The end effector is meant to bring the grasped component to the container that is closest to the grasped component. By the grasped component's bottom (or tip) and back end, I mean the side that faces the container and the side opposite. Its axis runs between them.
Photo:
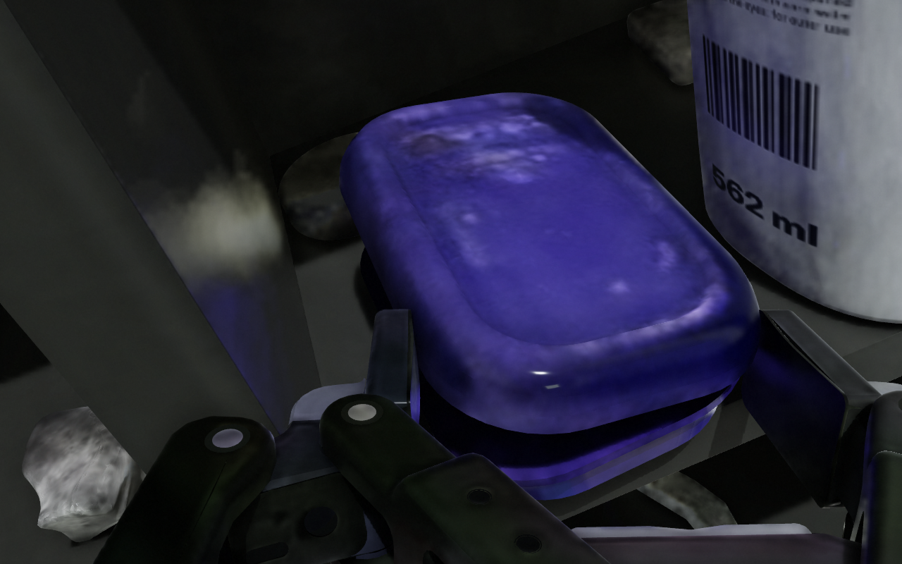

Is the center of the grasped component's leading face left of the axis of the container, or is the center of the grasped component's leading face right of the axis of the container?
right

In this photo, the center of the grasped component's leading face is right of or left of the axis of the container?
right

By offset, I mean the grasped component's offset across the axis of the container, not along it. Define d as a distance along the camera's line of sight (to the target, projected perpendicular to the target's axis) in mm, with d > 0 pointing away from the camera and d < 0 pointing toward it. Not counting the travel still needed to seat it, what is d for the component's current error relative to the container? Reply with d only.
-4

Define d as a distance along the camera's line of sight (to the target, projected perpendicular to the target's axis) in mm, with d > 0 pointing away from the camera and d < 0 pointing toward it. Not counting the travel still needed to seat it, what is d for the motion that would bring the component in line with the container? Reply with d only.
4

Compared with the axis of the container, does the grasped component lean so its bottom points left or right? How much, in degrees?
left, 16°

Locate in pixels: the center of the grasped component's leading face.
[526, 239]

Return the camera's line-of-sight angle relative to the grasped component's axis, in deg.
53°

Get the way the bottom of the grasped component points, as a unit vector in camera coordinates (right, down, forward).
[-0.02, 0.76, 0.65]

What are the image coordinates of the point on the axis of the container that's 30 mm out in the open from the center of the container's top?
[499, 190]

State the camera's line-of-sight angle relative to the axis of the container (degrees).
49°

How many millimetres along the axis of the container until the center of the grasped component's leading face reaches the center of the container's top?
18 mm

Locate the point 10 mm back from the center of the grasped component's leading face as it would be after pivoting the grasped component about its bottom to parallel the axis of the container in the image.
[517, 205]

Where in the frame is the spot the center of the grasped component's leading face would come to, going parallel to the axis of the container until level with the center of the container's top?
[540, 294]

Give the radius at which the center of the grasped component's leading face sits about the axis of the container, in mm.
5 mm
